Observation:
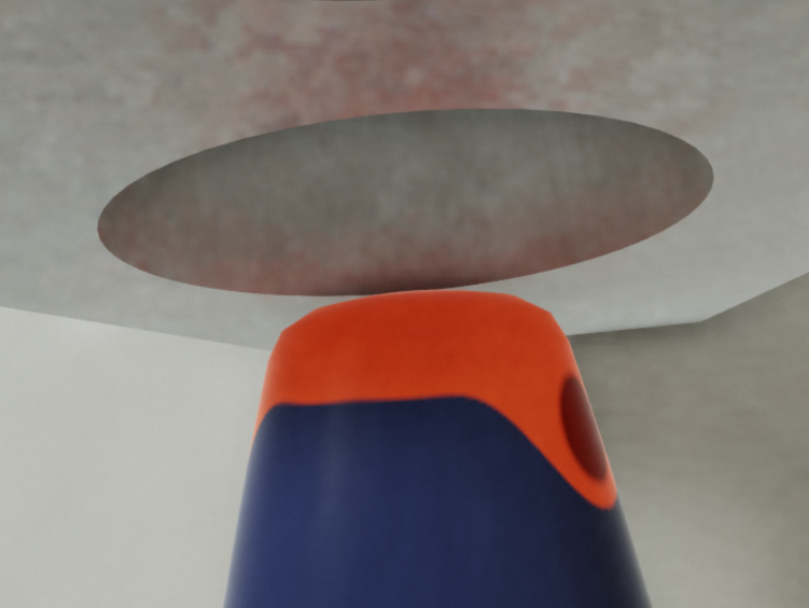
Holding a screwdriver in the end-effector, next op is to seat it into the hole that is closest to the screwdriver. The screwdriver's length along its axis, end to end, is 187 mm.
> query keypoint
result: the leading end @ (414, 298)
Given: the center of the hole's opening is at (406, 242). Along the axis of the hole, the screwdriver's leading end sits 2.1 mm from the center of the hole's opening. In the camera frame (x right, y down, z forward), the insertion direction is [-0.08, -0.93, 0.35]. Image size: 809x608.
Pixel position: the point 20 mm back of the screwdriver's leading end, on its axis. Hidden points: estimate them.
(428, 532)
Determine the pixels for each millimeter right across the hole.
12.9
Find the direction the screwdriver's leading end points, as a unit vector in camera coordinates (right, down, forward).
[-0.06, -0.95, 0.30]
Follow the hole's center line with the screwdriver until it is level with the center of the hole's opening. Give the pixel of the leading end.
(412, 277)
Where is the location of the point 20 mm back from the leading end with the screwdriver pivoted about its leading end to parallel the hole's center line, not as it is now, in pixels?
(432, 535)
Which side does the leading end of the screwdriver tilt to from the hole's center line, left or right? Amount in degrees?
right, 1°
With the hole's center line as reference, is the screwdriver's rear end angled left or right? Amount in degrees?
left, 1°
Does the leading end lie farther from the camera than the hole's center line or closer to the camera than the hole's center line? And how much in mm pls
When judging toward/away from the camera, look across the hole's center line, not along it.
farther, 12.4 mm
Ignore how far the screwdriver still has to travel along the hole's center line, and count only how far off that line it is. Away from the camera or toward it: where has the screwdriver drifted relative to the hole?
Away from it
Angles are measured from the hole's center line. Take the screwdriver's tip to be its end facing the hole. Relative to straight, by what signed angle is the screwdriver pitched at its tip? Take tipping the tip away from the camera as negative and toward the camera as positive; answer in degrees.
+3°
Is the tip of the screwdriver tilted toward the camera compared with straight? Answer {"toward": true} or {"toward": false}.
{"toward": true}
